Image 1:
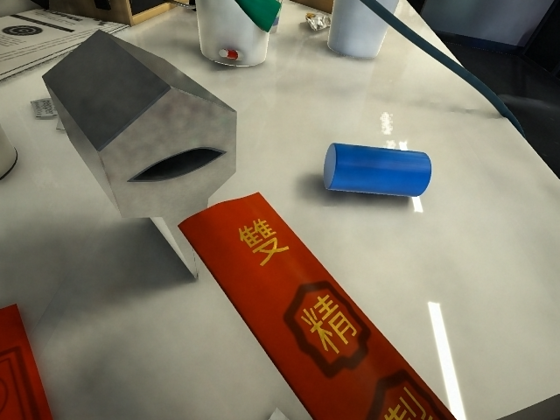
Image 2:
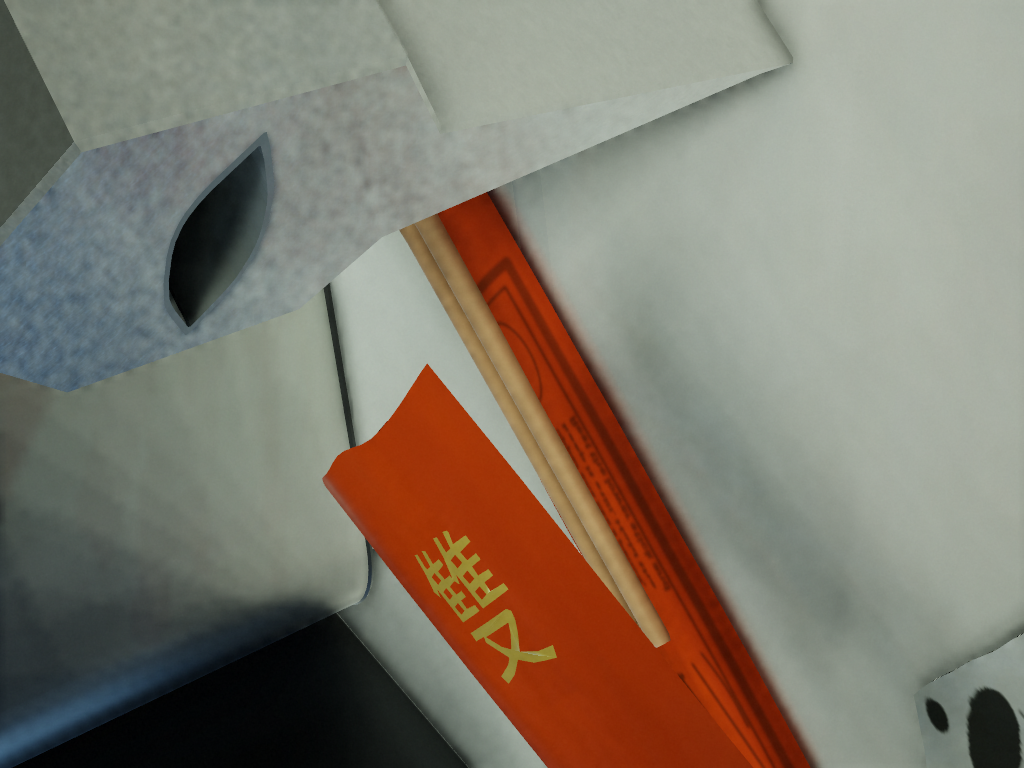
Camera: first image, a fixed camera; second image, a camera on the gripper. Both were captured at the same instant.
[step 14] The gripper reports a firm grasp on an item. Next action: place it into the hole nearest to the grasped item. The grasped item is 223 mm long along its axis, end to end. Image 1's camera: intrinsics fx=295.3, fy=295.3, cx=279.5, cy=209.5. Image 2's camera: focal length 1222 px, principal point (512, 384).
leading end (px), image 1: (220, 205)
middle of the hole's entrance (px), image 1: (182, 164)
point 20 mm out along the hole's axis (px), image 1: (218, 201)
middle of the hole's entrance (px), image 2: (215, 249)
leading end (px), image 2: (363, 427)
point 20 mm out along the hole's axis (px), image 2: (328, 468)
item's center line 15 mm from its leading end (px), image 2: (485, 579)
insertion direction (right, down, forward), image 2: [-0.48, -0.86, 0.18]
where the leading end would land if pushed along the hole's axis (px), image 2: (259, 227)
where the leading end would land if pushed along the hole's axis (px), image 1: (187, 171)

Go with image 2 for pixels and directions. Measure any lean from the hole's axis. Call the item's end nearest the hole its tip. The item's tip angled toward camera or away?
toward

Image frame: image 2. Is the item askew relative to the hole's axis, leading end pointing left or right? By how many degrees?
11 deg left

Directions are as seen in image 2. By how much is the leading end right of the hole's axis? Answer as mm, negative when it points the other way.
4

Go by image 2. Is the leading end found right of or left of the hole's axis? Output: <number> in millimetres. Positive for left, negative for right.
-4

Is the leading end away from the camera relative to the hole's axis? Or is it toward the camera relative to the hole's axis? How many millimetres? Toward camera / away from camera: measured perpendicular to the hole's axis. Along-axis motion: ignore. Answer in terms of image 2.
0 mm
